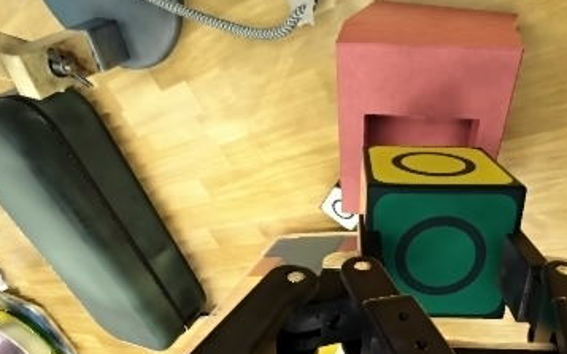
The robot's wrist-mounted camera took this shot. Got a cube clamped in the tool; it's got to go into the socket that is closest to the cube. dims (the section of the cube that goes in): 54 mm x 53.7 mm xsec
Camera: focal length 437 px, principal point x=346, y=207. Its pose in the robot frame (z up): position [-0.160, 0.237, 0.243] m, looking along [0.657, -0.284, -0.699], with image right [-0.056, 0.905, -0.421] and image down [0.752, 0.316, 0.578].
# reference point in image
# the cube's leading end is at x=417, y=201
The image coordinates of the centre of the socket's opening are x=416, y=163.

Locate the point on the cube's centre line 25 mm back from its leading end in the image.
x=426, y=222
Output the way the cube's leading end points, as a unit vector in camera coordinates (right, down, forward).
[0.01, -0.37, 0.93]
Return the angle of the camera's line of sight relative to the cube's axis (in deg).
23
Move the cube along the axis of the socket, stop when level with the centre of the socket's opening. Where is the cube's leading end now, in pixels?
x=418, y=165
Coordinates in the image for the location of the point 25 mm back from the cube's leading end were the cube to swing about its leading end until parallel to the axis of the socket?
x=417, y=238
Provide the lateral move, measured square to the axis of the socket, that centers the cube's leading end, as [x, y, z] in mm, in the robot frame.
[-1.0, -0.9, 0.3]
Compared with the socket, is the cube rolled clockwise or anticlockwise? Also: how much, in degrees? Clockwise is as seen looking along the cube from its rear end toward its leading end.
1° clockwise
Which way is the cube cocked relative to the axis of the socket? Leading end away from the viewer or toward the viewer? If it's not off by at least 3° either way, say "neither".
away
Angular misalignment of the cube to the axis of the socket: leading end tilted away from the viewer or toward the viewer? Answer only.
away
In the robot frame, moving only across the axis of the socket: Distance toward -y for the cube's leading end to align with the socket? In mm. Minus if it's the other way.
+1
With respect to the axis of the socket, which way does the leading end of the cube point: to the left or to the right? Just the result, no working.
left
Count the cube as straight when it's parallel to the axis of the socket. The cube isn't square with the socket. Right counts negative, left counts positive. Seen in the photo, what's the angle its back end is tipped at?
-8°
